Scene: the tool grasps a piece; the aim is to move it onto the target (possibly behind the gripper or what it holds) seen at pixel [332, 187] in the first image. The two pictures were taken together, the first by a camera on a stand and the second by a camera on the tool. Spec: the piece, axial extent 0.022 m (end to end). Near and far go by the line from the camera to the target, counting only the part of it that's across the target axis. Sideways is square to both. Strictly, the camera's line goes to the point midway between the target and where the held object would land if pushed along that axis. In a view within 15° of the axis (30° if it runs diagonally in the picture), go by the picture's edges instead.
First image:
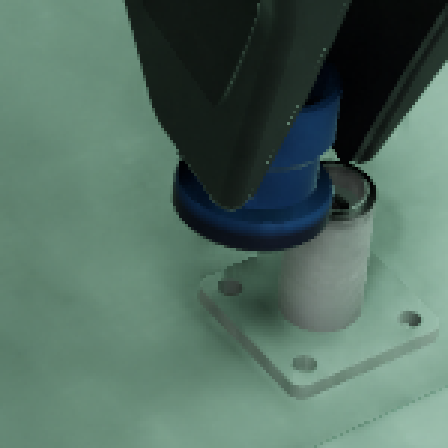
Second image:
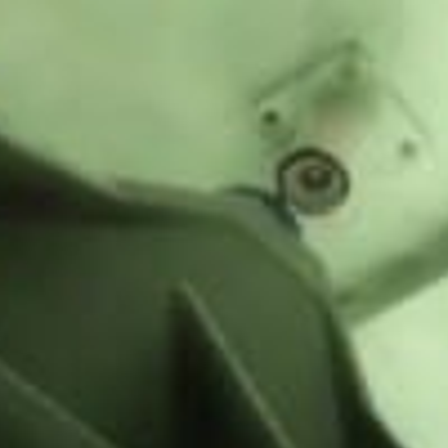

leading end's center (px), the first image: (250, 208)
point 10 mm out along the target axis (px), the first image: (341, 104)
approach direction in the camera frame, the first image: [-0.15, 0.73, 0.67]
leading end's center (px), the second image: (243, 243)
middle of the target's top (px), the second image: (312, 184)
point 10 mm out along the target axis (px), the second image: (292, 223)
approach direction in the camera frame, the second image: [0.28, -0.38, 0.88]
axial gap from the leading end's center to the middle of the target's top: 3 mm
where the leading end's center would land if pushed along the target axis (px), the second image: (249, 232)
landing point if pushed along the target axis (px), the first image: (248, 230)

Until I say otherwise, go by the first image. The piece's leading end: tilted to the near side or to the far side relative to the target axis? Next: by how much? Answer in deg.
near side, 6 deg

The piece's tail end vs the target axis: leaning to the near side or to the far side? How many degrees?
far side, 6 deg

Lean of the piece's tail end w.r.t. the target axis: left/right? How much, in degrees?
right, 2 deg

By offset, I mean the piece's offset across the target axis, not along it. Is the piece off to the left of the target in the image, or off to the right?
It's off to the left.

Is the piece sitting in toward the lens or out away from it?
in
